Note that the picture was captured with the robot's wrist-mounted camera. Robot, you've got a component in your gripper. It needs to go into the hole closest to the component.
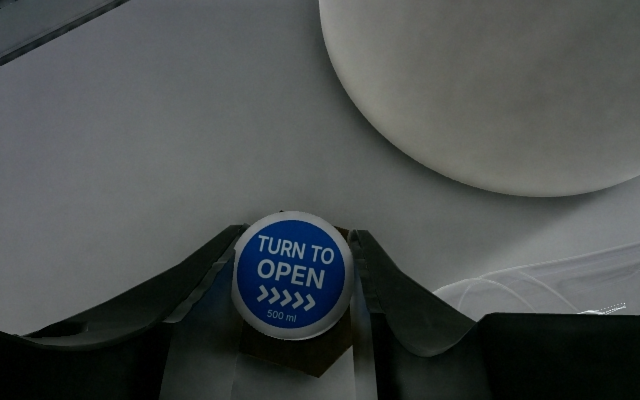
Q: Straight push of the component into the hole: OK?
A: Yes. It's lined up and straight, so guide it straight in.
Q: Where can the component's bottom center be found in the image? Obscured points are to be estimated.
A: (296, 280)
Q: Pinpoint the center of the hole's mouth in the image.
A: (299, 290)
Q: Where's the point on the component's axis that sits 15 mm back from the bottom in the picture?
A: (291, 274)
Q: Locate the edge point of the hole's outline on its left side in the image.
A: (248, 290)
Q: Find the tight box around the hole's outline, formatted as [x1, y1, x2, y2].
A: [248, 241, 349, 342]
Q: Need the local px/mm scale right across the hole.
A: 3.2
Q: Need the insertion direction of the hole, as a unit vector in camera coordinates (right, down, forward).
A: [-0.01, 0.26, 0.96]
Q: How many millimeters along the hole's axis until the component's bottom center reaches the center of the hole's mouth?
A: Can't tell exactly when looking along the axis: about 25 to 43 mm. A side view would help.
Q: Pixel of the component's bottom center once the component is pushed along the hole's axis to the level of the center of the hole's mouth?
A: (299, 291)
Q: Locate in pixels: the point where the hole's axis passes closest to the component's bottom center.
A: (295, 279)
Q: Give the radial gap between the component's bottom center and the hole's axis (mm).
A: 0.4 mm
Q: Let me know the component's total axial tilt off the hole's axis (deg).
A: 2 degrees
